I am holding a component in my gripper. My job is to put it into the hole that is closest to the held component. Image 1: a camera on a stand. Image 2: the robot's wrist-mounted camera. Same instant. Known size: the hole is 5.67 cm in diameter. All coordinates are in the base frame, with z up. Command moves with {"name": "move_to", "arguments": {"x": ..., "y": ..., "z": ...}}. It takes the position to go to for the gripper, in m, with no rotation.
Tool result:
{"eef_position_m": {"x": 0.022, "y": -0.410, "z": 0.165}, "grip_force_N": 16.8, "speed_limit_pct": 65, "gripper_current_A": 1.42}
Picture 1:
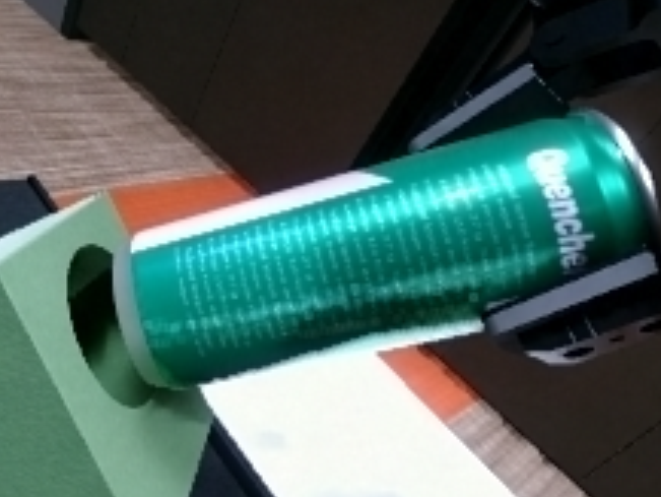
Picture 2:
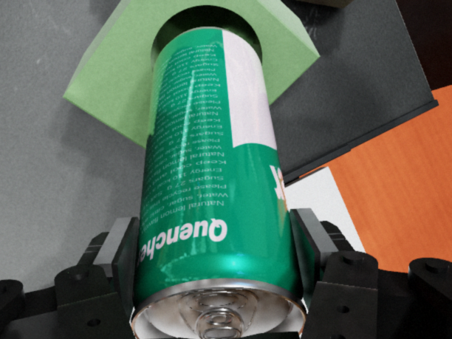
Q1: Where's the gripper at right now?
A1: {"x": 0.022, "y": -0.410, "z": 0.165}
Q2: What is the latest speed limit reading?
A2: 65%
